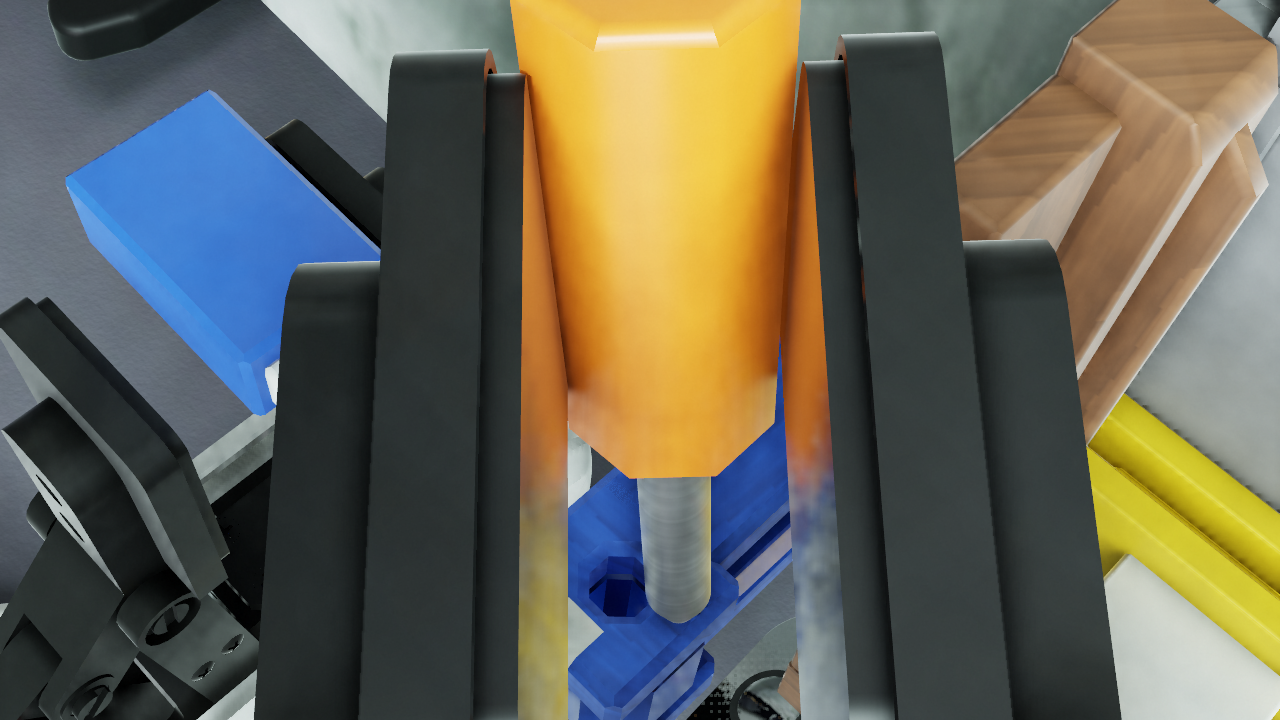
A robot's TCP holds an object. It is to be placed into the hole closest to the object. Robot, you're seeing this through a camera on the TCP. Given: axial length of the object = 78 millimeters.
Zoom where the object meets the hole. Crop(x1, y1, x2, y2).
crop(510, 340, 890, 720)
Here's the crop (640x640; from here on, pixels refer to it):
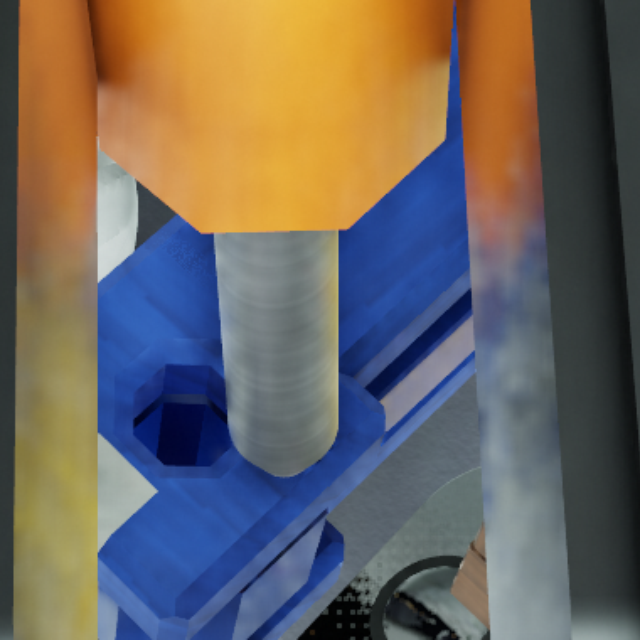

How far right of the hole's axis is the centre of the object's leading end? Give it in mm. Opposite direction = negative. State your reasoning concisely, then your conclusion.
Leading end at (284,454), hole at (188,407)
Gap along the axis ≈ 8.2 mm
Pushed straight in, it lands at (271,506)
Its miss has a component of 101.3 px right
Scale that way ≈ 16.93 px/mm
Offset = 101.3 / 16.93 = 6.0 mm
So: +6.0

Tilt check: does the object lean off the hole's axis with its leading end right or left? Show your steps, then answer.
Leading end at (284,454)
30 mm back along its center line: (273,163)
If it were straight, that would be at (345,213)
The difference has a component of 80.7 px left
At about 21.81 px/mm, that's 80.7 / 21.81 = 3.7 mm
Its rear end leans asin(3.7 / 30) = 7° that way, so its leading end points right
So: Right

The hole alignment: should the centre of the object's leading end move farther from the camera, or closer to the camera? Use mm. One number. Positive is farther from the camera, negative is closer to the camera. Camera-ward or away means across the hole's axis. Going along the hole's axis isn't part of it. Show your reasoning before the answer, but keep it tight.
Leading end at (284,454), hole at (188,407)
Gap along the axis ≈ 8.2 mm
Pushed straight in, it lands at (271,506)
Its miss has a component of 79.3 px closer to the camera
Scale that way ≈ 15.93 px/mm
Offset = 79.3 / 15.93 = 5.0 mm
So: +5.0

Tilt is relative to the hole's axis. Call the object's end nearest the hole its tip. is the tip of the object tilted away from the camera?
no

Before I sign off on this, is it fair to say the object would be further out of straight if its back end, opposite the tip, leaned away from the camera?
Yes
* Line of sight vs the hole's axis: 23°
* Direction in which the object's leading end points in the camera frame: [0.04, 0.58, 0.81]
